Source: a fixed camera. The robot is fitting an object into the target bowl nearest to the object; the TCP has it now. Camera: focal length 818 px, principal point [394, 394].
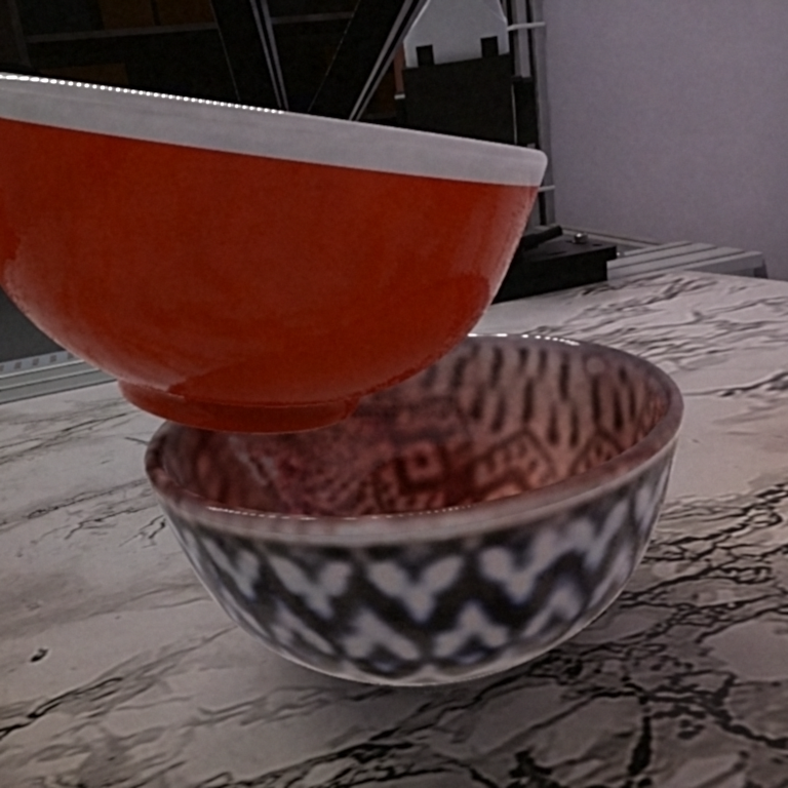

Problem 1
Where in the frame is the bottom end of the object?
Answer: [241, 392]
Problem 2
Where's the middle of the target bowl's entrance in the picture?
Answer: [408, 400]
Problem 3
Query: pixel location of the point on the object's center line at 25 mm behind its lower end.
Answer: [250, 283]
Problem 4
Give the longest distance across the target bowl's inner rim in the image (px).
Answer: 511
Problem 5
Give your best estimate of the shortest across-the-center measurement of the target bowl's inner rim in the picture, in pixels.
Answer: 169
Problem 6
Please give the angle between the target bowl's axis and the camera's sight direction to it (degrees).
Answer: 72
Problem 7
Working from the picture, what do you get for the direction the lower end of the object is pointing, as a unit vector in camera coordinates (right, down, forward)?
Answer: [-0.13, 0.95, 0.29]
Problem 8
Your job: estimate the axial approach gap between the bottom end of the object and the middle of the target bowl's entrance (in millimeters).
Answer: 7
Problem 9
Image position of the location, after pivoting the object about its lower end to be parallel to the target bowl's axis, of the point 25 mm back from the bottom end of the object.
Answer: [221, 283]
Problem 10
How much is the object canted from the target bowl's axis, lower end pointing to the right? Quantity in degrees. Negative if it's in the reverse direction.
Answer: -14
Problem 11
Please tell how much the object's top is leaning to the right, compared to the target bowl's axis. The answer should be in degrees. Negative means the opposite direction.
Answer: 14
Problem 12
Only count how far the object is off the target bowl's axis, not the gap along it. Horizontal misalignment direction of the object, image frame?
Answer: left
